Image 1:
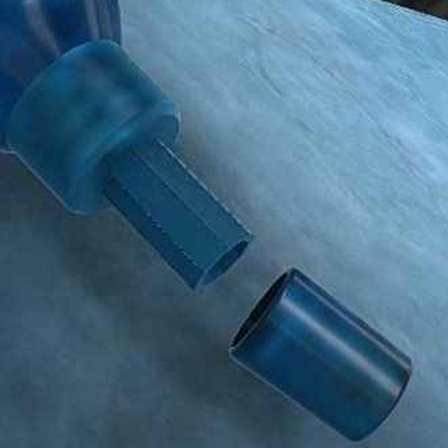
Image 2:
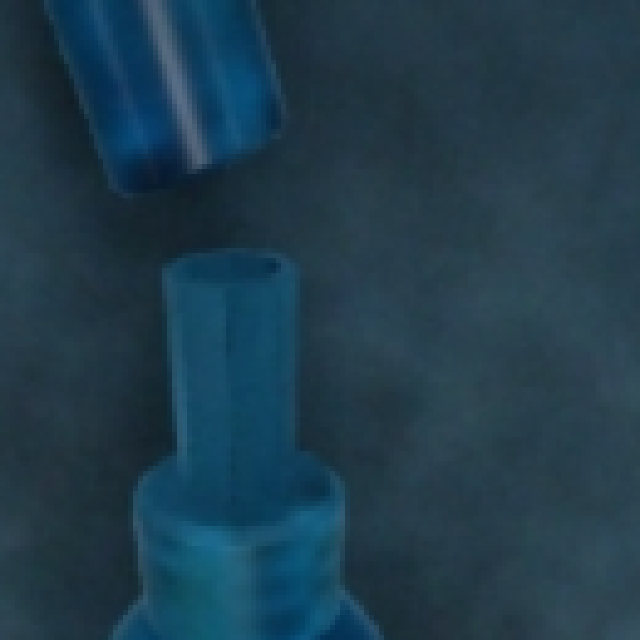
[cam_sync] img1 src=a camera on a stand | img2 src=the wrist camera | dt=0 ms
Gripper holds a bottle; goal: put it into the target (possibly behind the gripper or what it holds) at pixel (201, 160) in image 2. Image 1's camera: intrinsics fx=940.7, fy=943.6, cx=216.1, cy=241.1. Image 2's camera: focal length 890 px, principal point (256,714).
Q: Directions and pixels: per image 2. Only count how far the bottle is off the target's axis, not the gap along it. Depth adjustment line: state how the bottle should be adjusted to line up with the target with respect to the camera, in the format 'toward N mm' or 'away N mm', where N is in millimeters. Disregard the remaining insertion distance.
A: away 3.0 mm
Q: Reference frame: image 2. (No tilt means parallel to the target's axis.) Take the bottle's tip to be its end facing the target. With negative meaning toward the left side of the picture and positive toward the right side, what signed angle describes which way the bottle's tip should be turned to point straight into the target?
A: -17°
